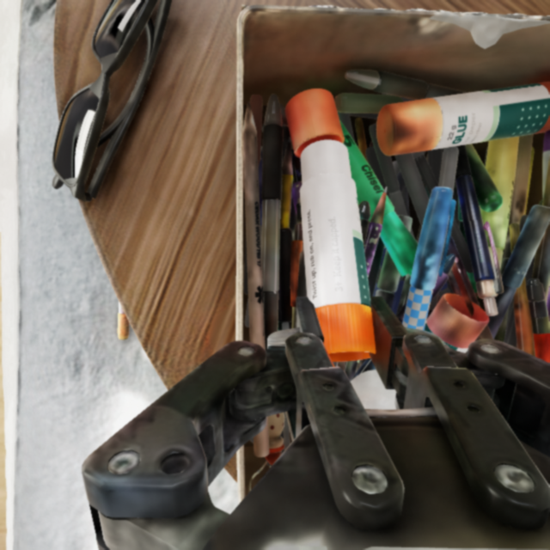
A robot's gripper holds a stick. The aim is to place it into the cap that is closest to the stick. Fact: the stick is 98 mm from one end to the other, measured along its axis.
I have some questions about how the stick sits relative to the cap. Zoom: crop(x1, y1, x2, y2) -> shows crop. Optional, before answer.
crop(180, 130, 420, 370)
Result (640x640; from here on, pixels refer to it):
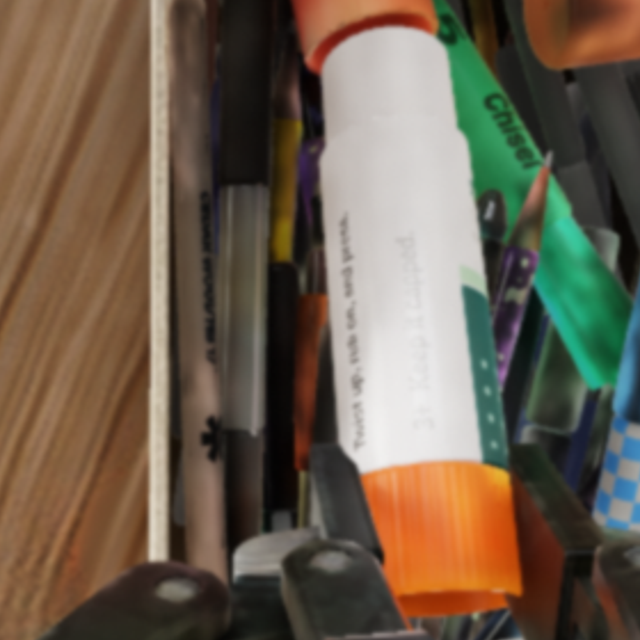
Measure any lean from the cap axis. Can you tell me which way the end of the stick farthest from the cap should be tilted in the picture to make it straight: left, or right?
Right
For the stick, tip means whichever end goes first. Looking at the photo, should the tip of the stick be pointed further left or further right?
It should be pointed further left.
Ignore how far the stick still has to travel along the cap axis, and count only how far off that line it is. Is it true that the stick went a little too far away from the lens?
No
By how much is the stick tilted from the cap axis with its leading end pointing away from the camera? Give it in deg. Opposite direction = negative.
15
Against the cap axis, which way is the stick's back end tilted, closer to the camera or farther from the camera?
Closer
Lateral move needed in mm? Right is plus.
-1.3 mm
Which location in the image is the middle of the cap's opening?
[371, 46]
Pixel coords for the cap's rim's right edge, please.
[433, 27]
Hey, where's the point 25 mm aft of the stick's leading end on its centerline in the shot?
[396, 186]
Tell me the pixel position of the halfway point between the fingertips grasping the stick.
[420, 499]
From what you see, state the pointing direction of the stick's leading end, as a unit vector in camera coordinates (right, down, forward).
[-0.04, -0.93, 0.36]
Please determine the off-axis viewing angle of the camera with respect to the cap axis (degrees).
65
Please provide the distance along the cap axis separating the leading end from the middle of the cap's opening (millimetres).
8.6
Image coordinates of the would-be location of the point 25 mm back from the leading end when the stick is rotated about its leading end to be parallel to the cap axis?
[415, 196]
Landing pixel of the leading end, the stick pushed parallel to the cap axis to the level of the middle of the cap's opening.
[373, 27]
